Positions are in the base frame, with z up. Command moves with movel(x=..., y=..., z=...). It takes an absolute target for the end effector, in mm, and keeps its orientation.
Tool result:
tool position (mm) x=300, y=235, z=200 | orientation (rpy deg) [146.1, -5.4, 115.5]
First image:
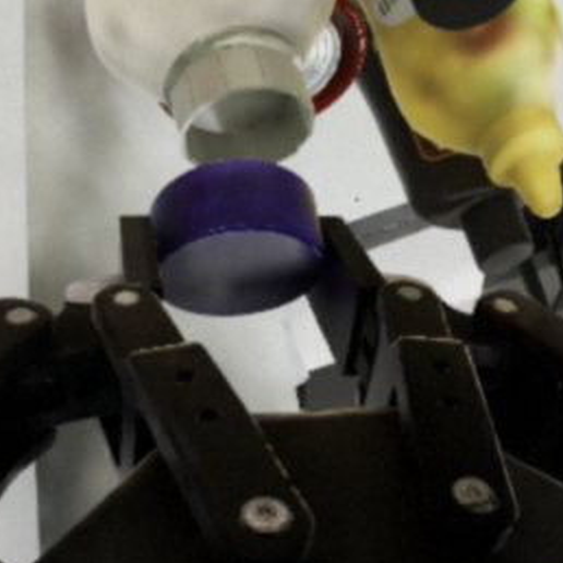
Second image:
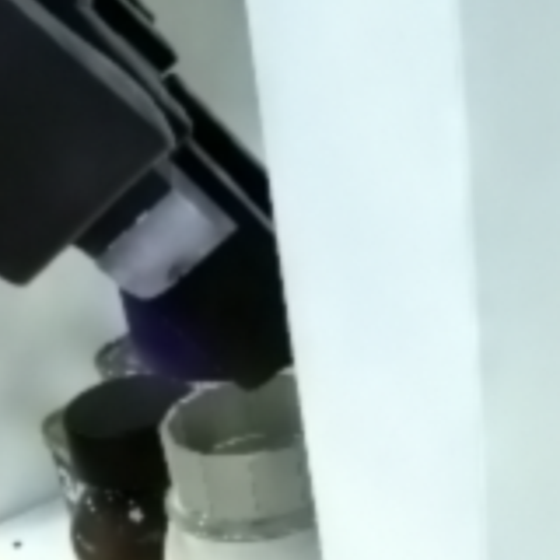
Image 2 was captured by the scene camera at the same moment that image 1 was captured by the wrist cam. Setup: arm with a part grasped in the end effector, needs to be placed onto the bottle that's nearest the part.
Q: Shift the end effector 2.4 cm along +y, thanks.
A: movel(x=300, y=259, z=200)
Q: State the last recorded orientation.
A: [146.1, -5.4, 115.5]
